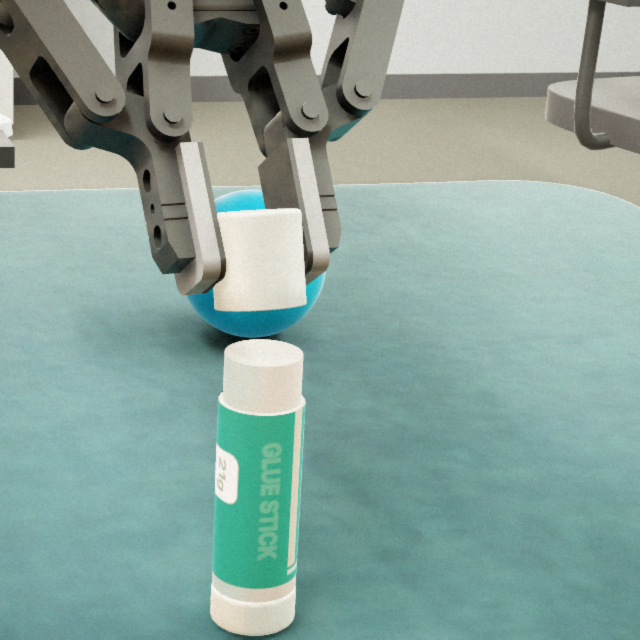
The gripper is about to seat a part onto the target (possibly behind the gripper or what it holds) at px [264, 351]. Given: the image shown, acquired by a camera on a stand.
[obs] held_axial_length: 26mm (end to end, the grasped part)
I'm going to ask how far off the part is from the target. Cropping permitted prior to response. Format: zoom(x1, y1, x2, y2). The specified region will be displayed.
zoom(110, 140, 400, 430)
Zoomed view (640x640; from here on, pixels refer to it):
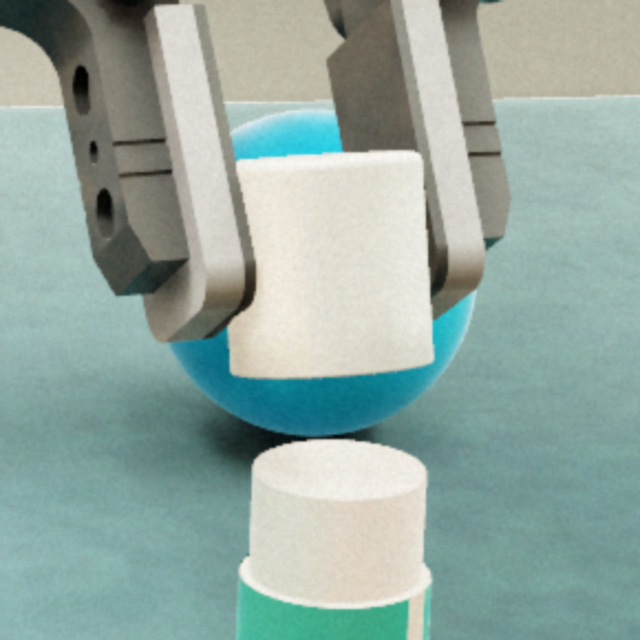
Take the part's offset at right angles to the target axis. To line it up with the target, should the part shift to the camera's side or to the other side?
the other side
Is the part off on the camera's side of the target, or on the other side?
the camera's side
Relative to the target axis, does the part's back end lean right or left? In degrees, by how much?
6 degrees left
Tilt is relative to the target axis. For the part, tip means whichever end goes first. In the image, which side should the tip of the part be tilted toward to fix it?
Left
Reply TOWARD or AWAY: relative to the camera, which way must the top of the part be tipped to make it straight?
TOWARD
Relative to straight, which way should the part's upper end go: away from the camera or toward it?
Its upper end should go toward the camera.
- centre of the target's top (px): x=339, y=467
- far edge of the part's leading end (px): x=335, y=357
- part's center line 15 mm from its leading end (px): x=325, y=246
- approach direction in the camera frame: [-0.06, 0.94, 0.32]
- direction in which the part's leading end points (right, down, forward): [0.06, 0.99, 0.10]
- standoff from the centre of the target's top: 14.3 mm
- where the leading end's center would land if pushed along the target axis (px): x=327, y=475
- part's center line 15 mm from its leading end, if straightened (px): x=338, y=251
